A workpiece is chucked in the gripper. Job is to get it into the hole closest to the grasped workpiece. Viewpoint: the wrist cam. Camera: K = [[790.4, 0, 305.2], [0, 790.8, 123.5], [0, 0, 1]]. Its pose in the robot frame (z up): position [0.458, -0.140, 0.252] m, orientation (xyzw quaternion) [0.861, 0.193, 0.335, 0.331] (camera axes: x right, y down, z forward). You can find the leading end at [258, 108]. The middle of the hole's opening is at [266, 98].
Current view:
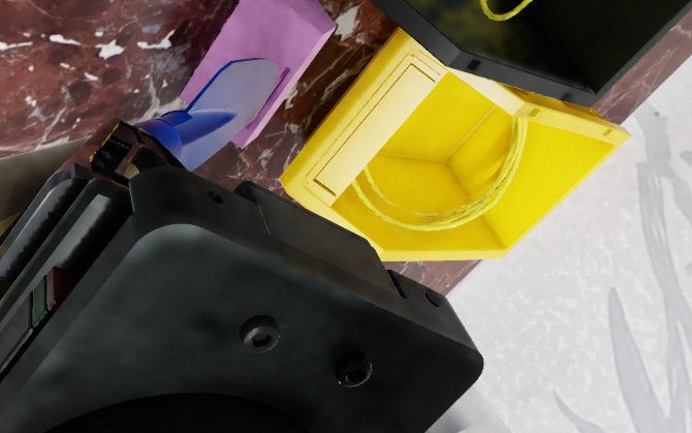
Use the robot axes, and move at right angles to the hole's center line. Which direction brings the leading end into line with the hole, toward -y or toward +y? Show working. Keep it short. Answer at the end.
Move to the right ≈ -0.5 mm, along [0.45, 0.59, 0.67]
Move toward the bottom of the picture ≈ -1.8 mm, along [0.32, -0.81, 0.49]
y: -0.5 × 0.59 + -1.8 × -0.81 = 1.2 mm
Final answer: +y

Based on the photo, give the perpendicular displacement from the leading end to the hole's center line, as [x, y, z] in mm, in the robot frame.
[-0.8, 1.2, -1.3]

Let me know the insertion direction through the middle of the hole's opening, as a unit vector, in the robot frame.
[0.83, 0.00, -0.55]

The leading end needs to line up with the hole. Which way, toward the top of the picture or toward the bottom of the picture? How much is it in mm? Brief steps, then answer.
Leading end at [258, 108], hole at [266, 98]
Gap along the axis ≈ 9.9 mm
Pushed straight in, it lands at [267, 102]
Its miss has a component of 4.0 px toward the bottom of the picture
Scale that way ≈ 2.2 px/mm
Offset = 4.0 / 2.2 = 1.8 mm
Final answer: 1.8 mm up

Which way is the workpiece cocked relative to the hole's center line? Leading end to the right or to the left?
Left

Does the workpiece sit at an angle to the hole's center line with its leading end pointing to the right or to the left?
Left

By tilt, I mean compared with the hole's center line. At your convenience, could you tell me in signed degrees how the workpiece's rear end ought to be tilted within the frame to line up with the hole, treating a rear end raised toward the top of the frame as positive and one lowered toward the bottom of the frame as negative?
-11°

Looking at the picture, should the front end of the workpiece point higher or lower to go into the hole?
higher

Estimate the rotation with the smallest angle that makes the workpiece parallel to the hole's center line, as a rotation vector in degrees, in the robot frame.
[6, 3, 10]

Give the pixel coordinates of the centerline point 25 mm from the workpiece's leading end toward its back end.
[238, 114]

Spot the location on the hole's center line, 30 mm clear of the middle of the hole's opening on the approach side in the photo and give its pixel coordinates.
[237, 118]

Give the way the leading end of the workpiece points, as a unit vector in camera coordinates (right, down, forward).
[0.25, -0.11, 0.96]

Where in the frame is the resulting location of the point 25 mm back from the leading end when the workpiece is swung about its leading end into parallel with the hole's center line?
[234, 126]
